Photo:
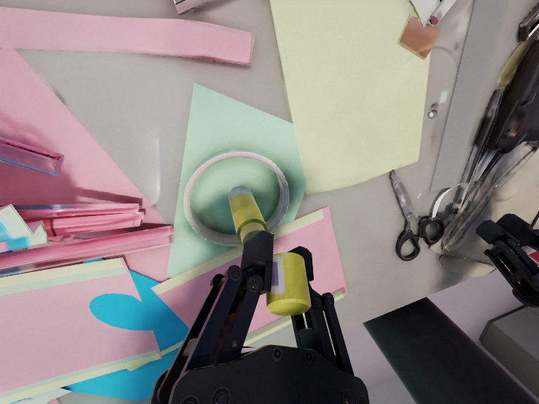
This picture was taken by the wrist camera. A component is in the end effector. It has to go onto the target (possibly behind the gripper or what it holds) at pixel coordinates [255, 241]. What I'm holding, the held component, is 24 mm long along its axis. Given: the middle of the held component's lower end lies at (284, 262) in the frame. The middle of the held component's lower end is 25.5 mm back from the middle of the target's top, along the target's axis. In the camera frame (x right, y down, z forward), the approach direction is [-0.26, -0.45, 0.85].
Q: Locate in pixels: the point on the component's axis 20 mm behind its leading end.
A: (288, 300)
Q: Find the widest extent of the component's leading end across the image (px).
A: 39 px
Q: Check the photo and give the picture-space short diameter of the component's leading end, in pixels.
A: 19 px
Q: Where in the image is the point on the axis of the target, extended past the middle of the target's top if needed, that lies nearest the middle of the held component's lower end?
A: (265, 270)
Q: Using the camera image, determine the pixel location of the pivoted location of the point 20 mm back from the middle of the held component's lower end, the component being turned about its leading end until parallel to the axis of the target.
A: (298, 291)
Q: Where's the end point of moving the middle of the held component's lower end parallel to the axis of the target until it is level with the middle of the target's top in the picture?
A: (271, 234)
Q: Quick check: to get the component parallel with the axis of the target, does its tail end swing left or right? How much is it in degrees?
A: right, 17°
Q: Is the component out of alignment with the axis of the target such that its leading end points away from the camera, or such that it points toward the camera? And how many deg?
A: toward, 15°
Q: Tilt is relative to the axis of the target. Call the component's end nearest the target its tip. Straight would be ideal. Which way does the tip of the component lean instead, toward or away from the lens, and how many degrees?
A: Toward the lens, 15°
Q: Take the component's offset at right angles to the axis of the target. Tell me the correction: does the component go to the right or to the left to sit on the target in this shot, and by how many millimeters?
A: To the left, 11.0 millimeters
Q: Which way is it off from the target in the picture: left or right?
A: Right
